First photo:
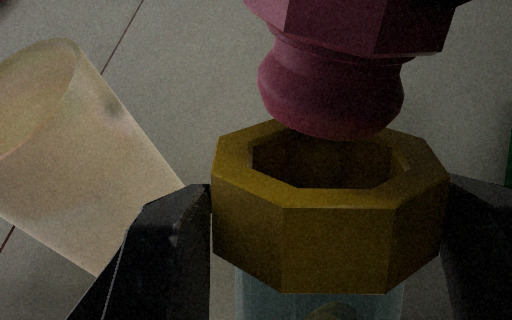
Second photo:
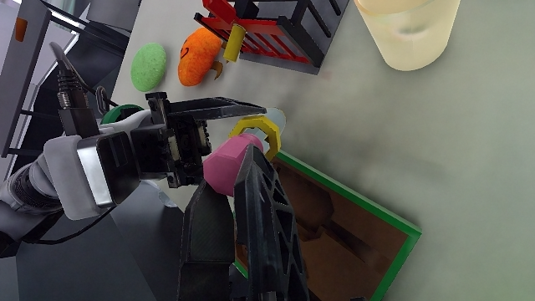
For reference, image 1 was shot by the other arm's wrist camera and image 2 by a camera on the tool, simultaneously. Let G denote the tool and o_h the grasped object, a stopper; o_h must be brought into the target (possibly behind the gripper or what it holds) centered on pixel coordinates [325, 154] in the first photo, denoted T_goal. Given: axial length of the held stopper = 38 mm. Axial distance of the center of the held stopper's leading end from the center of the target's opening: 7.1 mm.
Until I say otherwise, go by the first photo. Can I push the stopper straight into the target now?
Not yet. Swing the stopper's rear end 9° left and 6° farther from the camera, pivoting on its leading end. Move the stopper 0.7 mm right. Then guide it straight in.
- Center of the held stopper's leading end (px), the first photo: [323, 111]
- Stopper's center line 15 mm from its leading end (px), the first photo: [346, 15]
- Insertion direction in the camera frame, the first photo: [-0.01, 0.92, 0.40]
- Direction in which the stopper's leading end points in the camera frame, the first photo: [-0.15, 0.85, 0.50]
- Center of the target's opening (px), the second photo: [253, 143]
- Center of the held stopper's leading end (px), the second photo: [250, 145]
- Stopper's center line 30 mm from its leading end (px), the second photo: [231, 169]
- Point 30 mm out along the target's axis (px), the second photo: [240, 158]
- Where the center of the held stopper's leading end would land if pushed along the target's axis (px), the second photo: [252, 142]
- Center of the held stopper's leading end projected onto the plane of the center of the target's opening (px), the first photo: [321, 154]
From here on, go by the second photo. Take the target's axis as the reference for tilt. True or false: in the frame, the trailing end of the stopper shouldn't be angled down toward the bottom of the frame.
True
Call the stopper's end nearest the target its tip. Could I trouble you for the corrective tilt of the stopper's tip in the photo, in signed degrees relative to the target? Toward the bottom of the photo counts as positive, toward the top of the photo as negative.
+9°
